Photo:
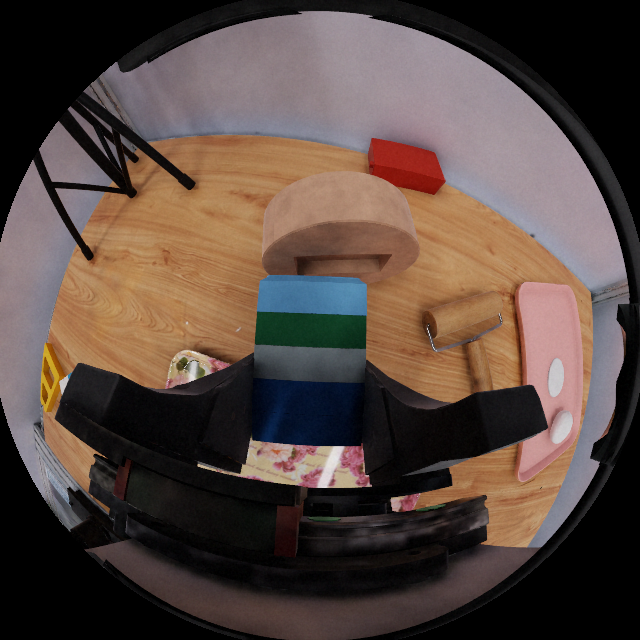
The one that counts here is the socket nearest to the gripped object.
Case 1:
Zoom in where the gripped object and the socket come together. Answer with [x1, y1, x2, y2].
[110, 160, 420, 470]
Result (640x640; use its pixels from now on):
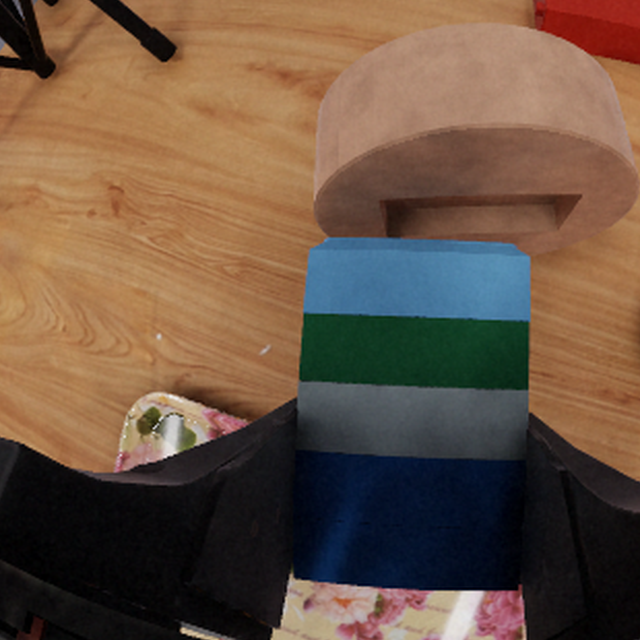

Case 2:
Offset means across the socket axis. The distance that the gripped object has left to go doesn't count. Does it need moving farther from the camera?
Yes.

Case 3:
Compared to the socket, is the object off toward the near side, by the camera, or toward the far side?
Toward the near side, 8 mm.

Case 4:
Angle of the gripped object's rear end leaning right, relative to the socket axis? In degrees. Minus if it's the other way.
-5

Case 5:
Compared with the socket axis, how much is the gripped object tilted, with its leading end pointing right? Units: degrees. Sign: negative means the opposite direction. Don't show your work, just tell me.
5

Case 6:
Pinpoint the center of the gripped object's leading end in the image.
x=420, y=253

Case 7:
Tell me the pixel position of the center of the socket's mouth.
x=478, y=216

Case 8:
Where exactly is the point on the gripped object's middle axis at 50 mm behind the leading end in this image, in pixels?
x=413, y=411

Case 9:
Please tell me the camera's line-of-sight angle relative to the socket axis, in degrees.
67 degrees

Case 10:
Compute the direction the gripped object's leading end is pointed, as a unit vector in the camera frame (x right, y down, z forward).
[0.04, -0.99, 0.17]

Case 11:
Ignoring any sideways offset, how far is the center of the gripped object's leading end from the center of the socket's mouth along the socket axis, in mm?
15 mm
